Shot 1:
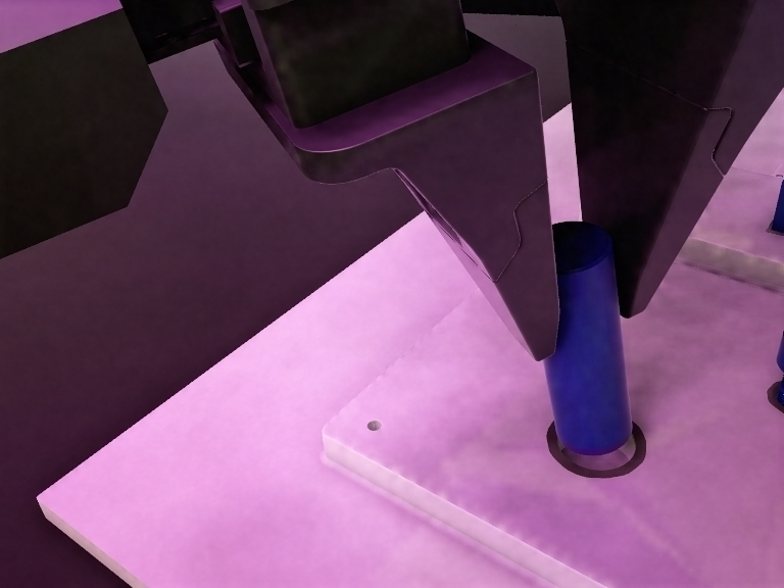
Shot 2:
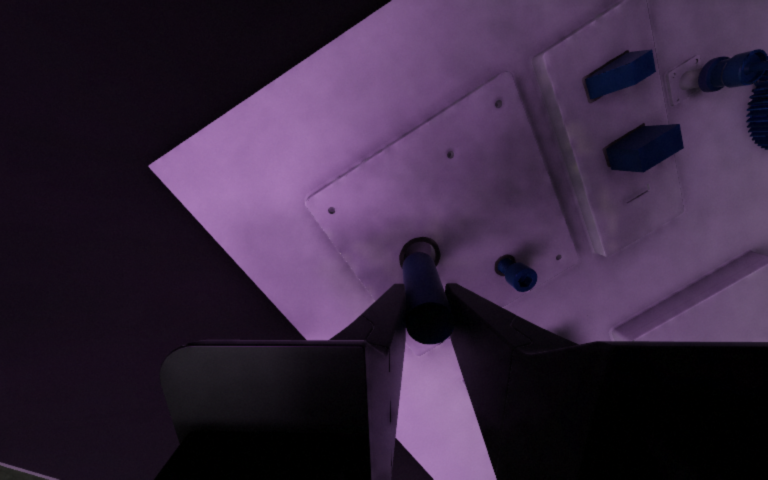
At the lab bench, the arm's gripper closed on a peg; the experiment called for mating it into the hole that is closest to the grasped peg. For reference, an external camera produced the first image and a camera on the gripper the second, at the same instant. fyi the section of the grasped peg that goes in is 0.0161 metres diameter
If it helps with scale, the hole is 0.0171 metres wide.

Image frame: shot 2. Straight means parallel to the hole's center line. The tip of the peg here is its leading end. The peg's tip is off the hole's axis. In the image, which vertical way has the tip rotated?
Down
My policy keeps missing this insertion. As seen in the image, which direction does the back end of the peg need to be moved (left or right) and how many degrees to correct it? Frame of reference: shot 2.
Right, 10 degrees
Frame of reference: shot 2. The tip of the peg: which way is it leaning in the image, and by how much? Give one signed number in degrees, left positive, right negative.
-10°
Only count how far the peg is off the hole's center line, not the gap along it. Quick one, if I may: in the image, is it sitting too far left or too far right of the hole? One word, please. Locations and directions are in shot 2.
left
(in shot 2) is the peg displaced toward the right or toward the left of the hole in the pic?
toward the left
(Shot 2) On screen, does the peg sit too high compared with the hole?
No
